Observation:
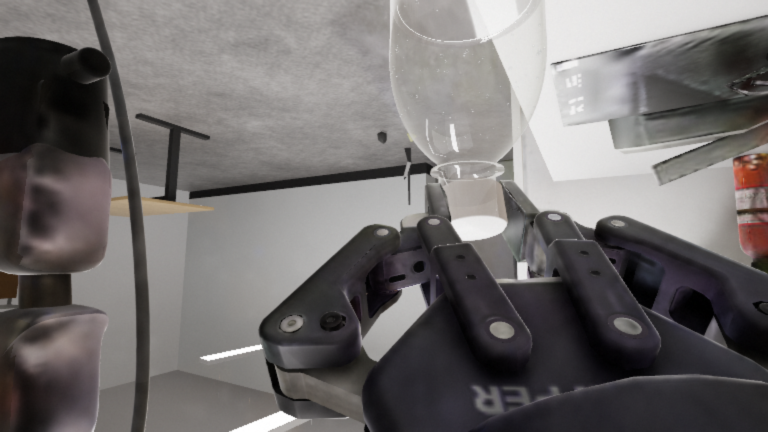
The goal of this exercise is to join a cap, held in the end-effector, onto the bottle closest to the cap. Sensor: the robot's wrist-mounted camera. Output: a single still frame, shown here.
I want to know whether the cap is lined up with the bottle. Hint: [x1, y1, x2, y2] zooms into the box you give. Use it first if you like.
[410, 110, 560, 260]
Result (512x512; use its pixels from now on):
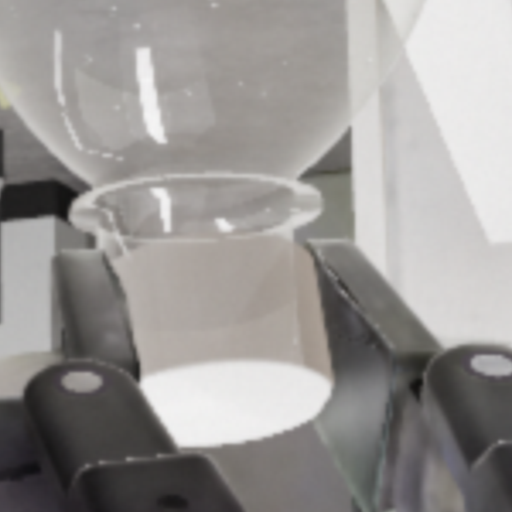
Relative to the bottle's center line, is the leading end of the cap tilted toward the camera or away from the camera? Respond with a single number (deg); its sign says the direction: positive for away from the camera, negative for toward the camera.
16
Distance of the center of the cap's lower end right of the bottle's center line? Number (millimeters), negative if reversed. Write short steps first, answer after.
Leading end at (201, 285), bottle at (193, 220)
Gap along the axis ≈ 8.9 mm
Pushed straight on, it lands at (200, 220)
Its miss has a component of 7.0 px right
Scale that way ≈ 7.61 px/mm
Offset = 7.0 / 7.61 = 0.9 mm
=> 0.9
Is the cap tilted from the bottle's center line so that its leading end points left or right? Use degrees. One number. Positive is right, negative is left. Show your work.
Leading end at (201, 285)
10 mm back along its center line: (209, 353)
If it were straight, that would be at (202, 359)
The difference has a component of 7.1 px right
At about 7.78 px/mm, that's 7.1 / 7.78 = 0.9 mm
Its tail end leans asin(0.9 / 10) = 5° that way, so its leading end points left
=> -5
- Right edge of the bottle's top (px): (322, 215)
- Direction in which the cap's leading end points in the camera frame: [-0.02, -0.91, 0.40]
